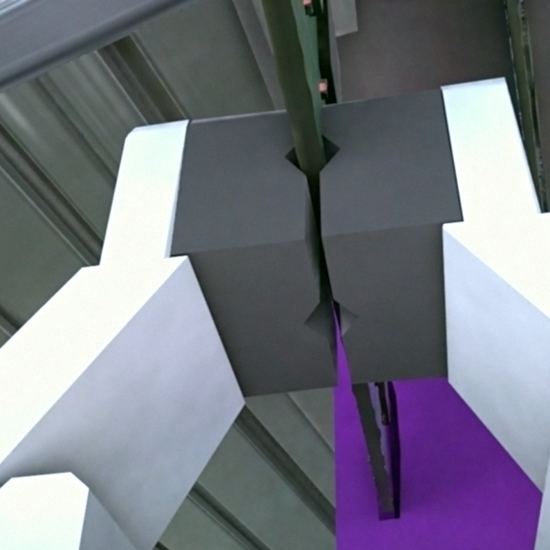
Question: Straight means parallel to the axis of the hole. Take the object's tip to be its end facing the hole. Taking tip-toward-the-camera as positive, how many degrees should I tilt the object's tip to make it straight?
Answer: 12 degrees
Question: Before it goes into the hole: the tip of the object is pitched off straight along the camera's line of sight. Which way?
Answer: Away from the lens
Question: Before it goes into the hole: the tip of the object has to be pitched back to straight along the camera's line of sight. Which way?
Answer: Toward the lens
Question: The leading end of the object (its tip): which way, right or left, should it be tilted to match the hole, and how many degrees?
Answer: Right, 5°
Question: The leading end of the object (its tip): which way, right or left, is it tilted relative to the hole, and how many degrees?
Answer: Left, 5°
